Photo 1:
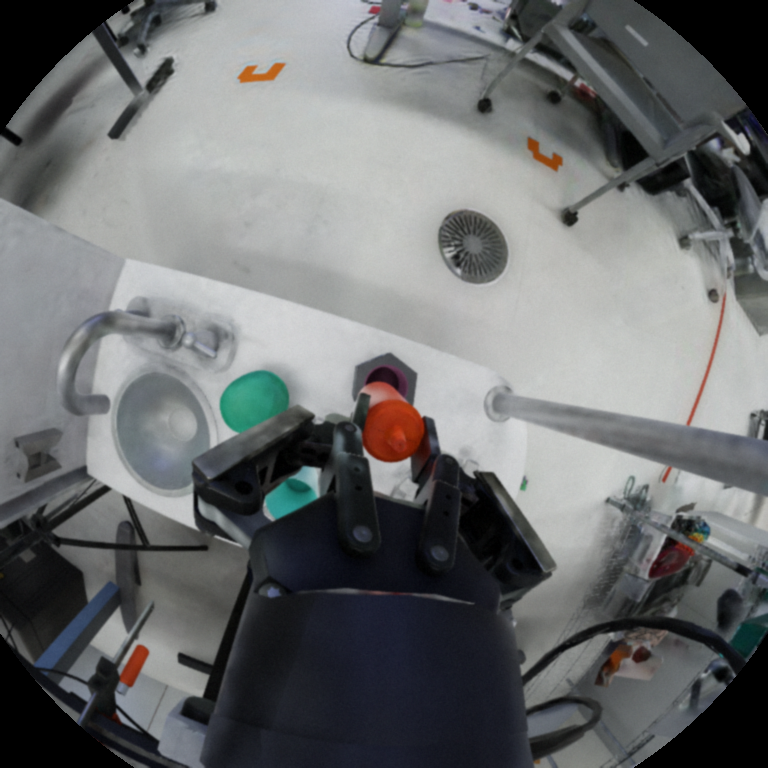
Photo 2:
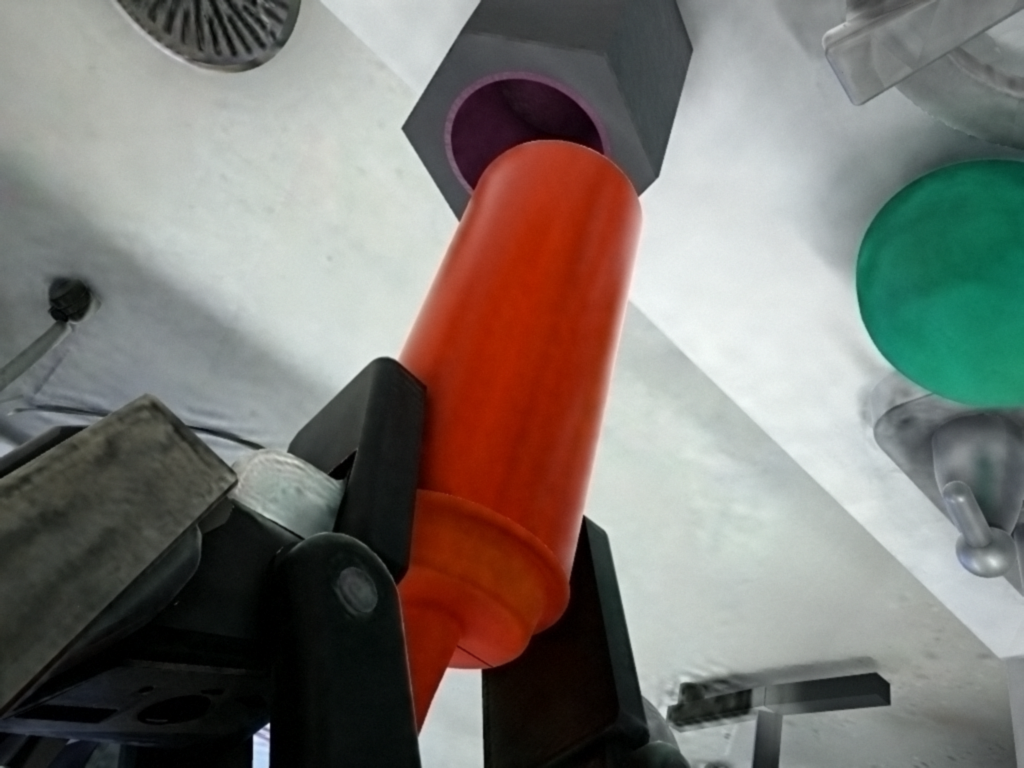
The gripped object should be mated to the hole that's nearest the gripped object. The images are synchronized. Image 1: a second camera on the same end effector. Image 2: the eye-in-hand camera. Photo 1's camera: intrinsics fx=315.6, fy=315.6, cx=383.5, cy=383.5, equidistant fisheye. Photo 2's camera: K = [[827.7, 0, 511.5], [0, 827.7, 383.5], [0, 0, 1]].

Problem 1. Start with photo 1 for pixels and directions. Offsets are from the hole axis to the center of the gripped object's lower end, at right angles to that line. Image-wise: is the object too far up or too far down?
Too far down

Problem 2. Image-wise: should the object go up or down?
Up

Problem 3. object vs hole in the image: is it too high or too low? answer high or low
low

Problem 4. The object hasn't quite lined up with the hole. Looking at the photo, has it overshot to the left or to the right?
It has overshot to the left.

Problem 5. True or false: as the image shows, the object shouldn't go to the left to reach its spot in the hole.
True

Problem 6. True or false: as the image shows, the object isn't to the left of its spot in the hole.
False

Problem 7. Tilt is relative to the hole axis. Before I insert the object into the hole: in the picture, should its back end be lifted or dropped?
Lifted

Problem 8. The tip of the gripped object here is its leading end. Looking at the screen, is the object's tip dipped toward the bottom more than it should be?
No

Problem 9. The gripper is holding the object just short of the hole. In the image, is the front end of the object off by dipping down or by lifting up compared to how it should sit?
up
